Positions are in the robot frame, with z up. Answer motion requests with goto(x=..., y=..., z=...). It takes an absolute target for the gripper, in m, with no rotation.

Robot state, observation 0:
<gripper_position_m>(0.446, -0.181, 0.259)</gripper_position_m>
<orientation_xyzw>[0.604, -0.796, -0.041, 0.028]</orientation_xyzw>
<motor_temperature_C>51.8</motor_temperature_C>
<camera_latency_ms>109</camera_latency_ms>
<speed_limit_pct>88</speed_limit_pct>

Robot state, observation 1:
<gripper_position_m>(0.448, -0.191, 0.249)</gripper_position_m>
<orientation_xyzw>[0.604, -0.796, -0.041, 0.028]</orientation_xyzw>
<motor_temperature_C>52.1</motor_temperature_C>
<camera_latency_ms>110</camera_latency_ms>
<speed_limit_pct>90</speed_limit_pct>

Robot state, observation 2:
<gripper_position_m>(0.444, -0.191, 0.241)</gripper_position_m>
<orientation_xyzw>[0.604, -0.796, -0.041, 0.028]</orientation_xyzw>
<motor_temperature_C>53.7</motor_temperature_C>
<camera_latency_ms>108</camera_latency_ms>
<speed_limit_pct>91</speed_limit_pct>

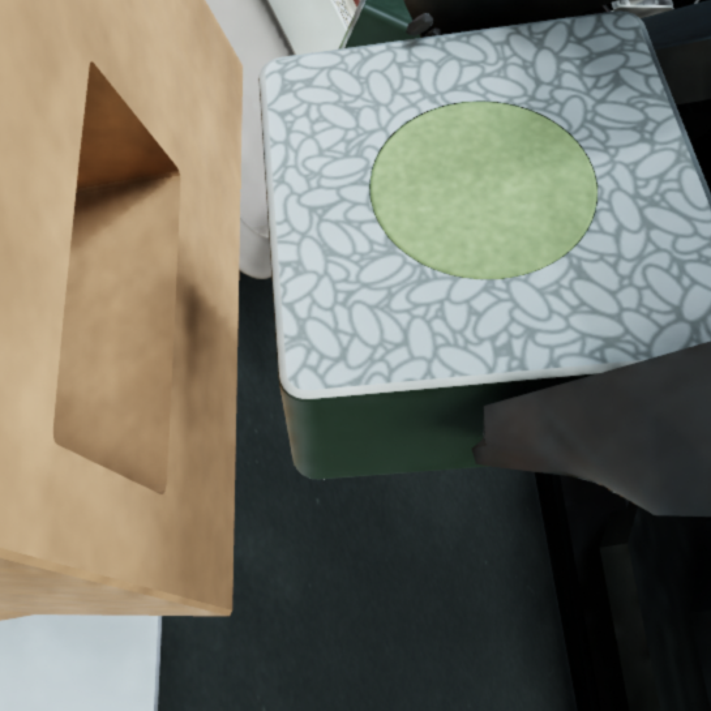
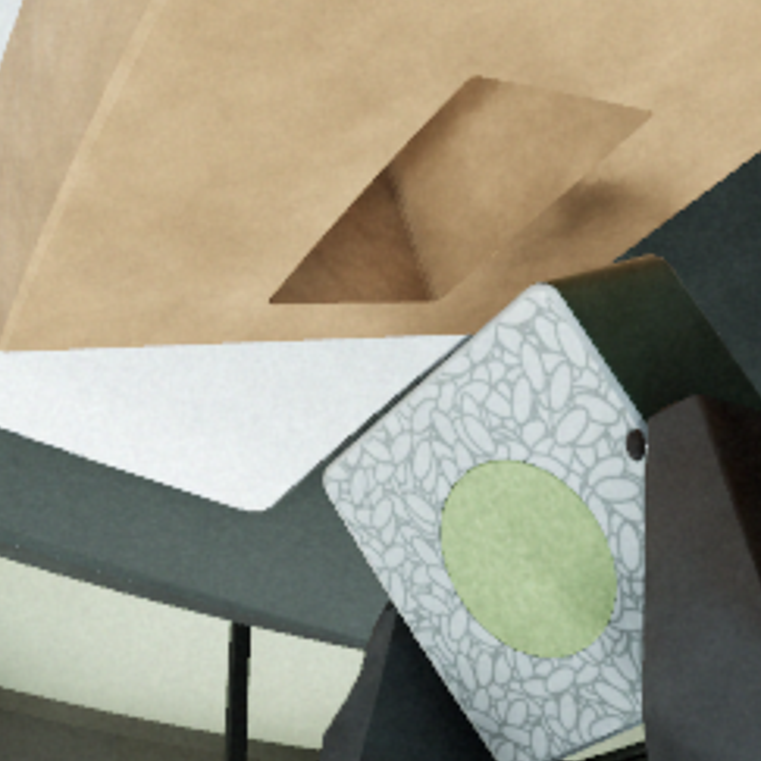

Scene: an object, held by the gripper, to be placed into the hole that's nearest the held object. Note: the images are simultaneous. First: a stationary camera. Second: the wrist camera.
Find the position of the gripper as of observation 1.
(0.448, -0.191, 0.249)
